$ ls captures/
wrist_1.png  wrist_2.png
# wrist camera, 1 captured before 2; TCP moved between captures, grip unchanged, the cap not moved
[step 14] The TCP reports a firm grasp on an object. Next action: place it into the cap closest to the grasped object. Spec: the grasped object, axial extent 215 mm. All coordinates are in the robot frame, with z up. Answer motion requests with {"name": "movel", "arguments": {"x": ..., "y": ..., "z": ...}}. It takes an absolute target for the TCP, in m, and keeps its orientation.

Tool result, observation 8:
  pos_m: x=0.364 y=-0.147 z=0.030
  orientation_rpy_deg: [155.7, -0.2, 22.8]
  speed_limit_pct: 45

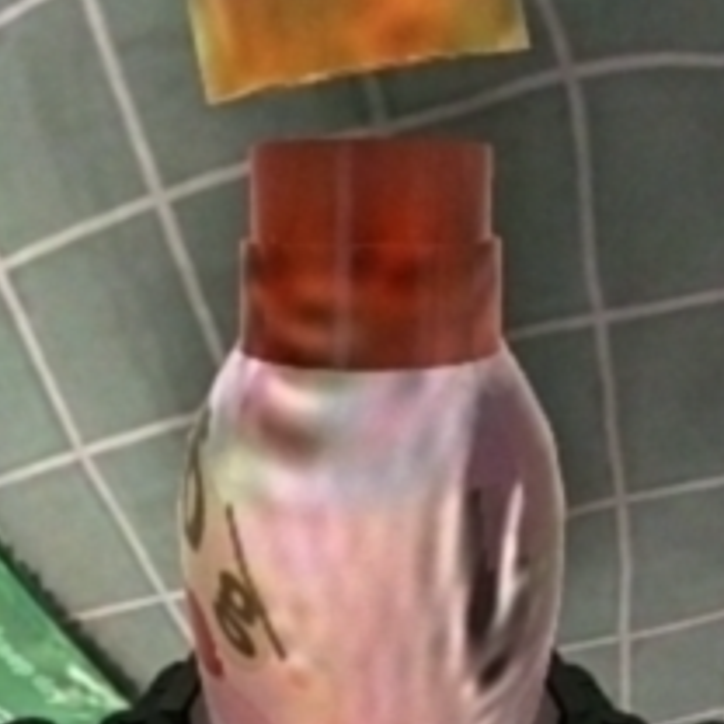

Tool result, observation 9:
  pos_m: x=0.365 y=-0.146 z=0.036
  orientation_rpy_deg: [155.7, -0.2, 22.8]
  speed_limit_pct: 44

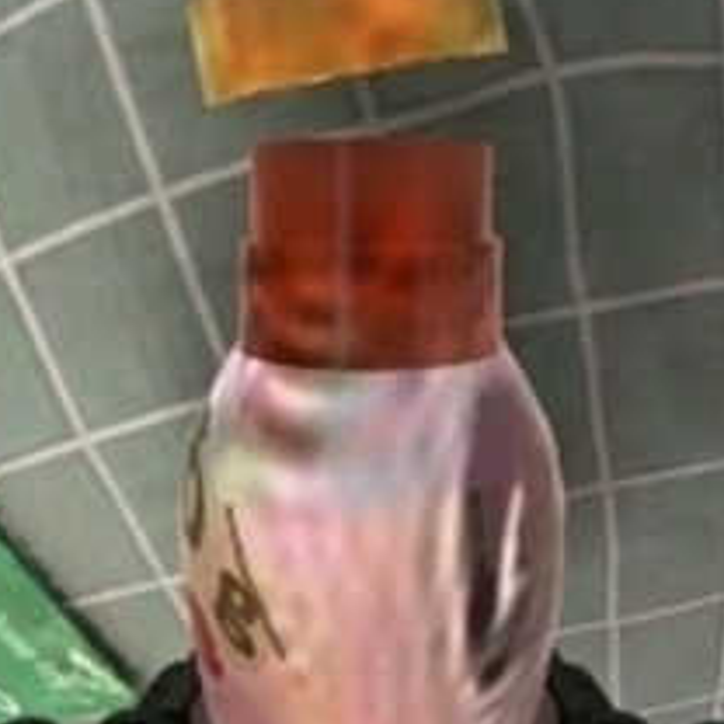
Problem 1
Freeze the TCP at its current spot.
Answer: {"name": "movel", "arguments": {"x": 0.365, "y": -0.146, "z": 0.036}}
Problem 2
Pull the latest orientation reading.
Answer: [155.7, -0.2, 22.8]
